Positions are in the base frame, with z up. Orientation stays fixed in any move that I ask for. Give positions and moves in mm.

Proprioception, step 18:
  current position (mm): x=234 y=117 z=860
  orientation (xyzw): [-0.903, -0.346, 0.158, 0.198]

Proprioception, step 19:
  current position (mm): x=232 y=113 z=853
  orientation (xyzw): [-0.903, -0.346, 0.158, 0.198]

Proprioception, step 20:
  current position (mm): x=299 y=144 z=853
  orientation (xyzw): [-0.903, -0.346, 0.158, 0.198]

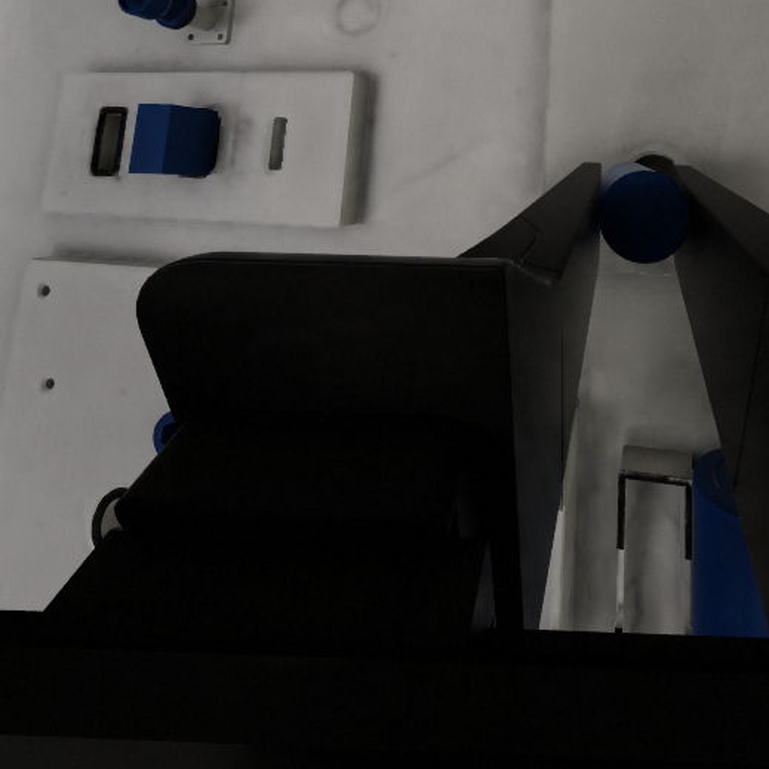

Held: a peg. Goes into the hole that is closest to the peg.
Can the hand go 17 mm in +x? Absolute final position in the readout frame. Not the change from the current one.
x=316 y=144 z=853
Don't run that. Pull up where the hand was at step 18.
x=234 y=117 z=860
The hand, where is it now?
x=299 y=144 z=853
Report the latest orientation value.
[-0.903, -0.346, 0.158, 0.198]
